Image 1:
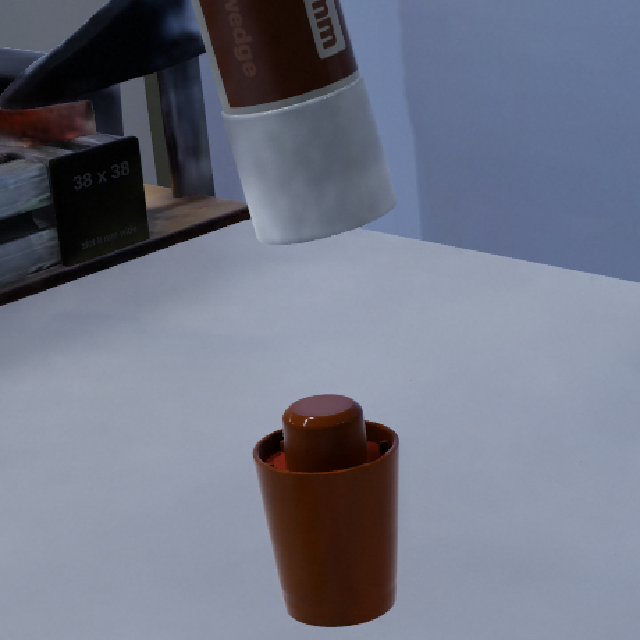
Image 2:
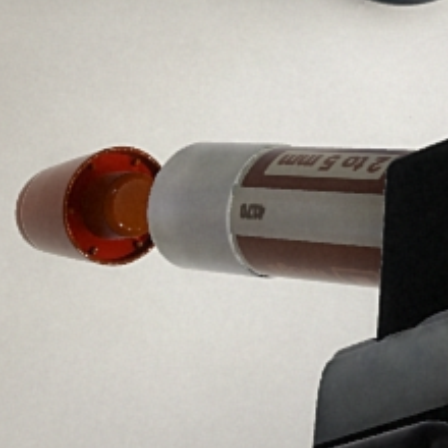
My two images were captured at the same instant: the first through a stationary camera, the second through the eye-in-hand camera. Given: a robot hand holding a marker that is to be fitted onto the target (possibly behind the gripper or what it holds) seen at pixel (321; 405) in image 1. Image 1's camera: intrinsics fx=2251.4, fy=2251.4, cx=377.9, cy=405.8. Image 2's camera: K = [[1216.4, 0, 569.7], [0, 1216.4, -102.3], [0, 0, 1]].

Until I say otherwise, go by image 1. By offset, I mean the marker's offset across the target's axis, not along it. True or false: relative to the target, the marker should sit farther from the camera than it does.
False
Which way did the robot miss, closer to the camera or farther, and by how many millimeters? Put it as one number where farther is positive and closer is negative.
+1.2 mm
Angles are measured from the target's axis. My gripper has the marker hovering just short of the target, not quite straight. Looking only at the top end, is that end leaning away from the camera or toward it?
Away from the camera.
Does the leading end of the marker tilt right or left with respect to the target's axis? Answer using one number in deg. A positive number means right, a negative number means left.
10
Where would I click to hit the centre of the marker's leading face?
(327, 221)
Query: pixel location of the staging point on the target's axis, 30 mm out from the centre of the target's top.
(299, 176)
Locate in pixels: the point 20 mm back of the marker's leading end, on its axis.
(284, 65)
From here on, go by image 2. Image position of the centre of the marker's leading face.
(198, 204)
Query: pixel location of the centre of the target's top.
(136, 204)
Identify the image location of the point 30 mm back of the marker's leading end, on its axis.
(350, 215)
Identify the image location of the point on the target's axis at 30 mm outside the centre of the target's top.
(241, 197)
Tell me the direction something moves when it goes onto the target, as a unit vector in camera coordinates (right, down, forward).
[-0.73, 0.20, 0.65]
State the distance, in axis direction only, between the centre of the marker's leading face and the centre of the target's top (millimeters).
23.7 mm
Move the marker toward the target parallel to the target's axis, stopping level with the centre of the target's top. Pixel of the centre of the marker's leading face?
(118, 209)
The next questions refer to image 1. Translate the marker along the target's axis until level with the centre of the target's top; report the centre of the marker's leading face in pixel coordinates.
(344, 399)
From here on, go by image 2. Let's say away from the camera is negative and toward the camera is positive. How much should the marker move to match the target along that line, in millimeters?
-3.1 mm
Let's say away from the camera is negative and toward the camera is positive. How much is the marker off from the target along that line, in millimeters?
+3.1 mm
